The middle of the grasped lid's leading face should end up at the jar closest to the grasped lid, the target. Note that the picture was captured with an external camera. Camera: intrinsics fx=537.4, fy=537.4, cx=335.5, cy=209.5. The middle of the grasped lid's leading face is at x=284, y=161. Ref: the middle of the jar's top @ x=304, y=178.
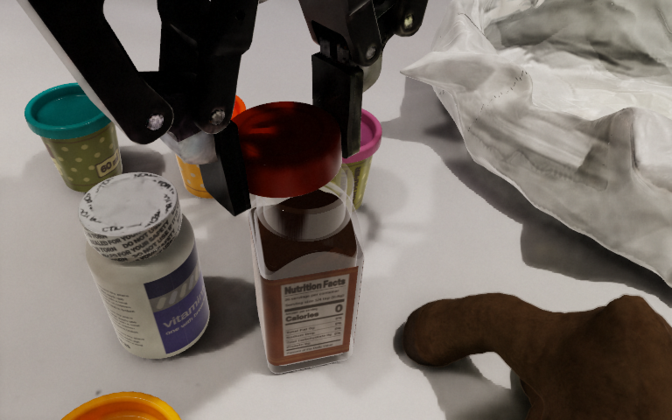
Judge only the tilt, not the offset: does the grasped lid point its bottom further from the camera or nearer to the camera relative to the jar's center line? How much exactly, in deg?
nearer, 3°
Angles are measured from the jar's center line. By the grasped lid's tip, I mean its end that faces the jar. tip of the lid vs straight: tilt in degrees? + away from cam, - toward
-3°
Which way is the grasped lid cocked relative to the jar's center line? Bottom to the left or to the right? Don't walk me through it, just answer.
right
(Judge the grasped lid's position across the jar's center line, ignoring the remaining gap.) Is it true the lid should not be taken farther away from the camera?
Yes
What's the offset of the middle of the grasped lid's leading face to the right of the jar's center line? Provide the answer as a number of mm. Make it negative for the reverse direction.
-7.7
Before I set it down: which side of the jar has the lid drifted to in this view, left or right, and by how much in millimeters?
Left, 7.7 millimeters
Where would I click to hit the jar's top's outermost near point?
x=305, y=214
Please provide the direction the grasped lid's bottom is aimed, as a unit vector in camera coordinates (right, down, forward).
[0.02, 0.75, 0.66]
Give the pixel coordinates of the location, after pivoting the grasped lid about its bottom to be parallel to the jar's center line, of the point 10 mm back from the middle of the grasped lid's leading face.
x=283, y=139
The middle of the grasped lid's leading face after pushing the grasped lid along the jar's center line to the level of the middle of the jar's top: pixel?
x=284, y=170
